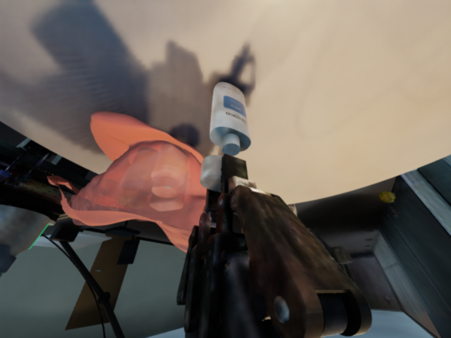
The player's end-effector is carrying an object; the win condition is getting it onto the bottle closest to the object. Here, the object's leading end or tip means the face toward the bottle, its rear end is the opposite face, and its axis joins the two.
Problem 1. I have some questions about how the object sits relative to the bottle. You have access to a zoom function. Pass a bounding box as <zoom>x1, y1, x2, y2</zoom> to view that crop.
<zoom>160, 120, 260, 220</zoom>
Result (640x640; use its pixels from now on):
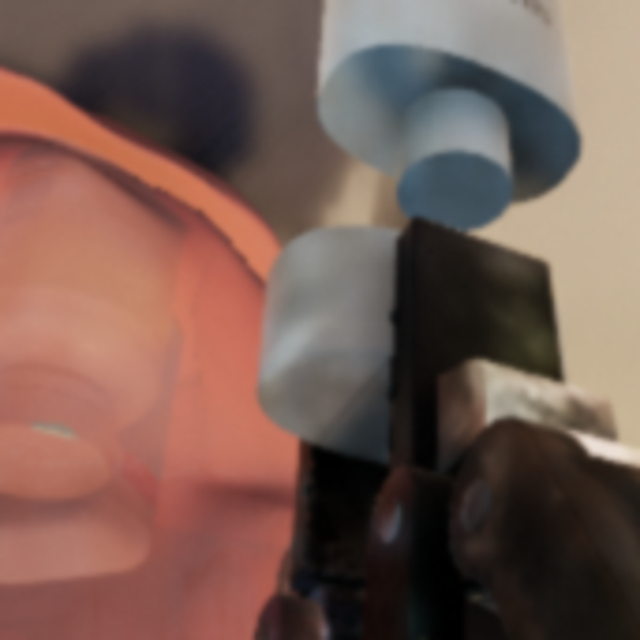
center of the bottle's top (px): [454, 194]
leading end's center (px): [417, 303]

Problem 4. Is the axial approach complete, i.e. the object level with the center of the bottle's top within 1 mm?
no
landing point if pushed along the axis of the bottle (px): [416, 219]

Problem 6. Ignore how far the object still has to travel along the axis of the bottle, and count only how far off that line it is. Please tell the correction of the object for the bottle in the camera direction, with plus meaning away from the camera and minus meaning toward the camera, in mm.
-5.6 mm
